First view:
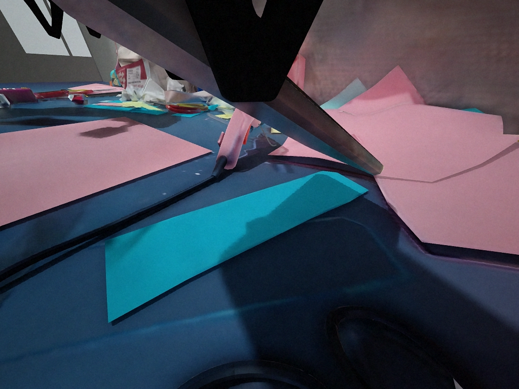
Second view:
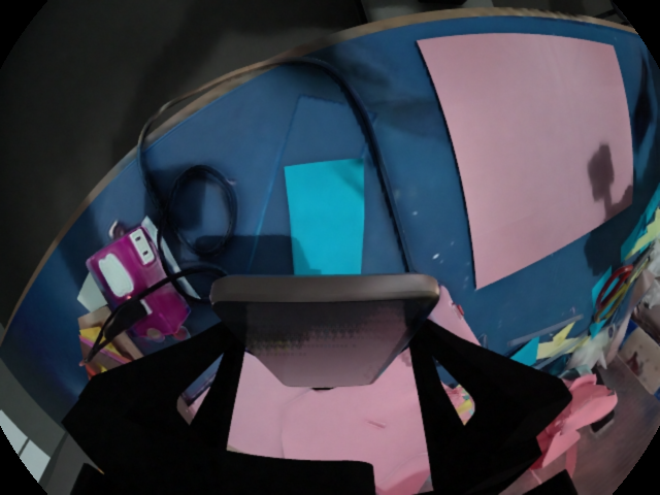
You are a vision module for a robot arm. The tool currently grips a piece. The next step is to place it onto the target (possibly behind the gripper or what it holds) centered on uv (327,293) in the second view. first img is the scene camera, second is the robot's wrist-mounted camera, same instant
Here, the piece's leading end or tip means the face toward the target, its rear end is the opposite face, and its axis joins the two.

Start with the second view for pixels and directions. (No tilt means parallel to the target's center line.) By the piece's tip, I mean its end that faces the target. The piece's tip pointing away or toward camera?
toward
